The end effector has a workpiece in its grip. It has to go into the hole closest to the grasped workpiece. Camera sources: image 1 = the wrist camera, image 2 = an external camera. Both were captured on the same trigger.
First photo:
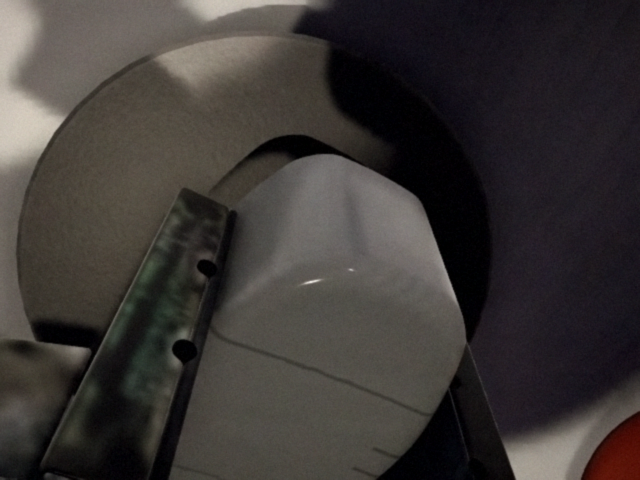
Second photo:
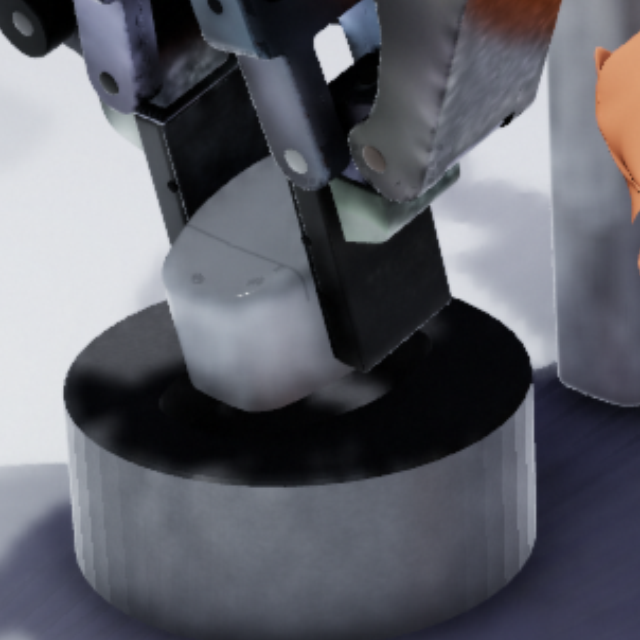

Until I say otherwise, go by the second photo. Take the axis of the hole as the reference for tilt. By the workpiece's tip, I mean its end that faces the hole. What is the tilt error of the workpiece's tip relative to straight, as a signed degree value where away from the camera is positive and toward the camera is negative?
+13.1°
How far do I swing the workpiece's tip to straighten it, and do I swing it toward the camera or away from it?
13.1°, toward the camera
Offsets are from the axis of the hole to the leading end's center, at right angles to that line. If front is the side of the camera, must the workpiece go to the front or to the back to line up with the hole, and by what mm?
To the front, 0.7 mm.
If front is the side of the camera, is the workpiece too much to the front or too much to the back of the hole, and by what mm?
Too much to the back, 0.7 mm.
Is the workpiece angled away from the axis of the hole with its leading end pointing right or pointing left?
right
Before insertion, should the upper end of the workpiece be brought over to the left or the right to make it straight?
right
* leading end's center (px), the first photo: [289, 298]
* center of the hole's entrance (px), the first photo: [267, 284]
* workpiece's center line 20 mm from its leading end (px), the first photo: [284, 414]
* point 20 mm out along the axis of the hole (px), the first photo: [269, 347]
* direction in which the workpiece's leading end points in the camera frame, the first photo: [-0.02, -0.55, 0.83]
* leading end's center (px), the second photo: [315, 318]
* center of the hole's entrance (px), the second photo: [296, 372]
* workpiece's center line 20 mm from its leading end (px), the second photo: [290, 222]
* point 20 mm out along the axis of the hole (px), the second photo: [291, 261]
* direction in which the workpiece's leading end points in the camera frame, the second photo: [0.21, 0.78, 0.58]
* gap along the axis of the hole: 9.3 mm
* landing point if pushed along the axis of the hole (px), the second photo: [318, 369]
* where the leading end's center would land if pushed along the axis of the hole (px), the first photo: [286, 274]
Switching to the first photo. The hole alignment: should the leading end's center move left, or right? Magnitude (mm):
left, 3.2 mm
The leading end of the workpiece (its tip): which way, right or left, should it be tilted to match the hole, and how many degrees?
Left, 5.9°
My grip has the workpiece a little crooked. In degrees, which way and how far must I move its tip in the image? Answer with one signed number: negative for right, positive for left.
5.9°
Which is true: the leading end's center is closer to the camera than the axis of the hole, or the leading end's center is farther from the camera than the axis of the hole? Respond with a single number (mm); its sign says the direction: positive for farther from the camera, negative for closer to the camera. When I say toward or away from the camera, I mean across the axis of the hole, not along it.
-1.5
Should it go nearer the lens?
No
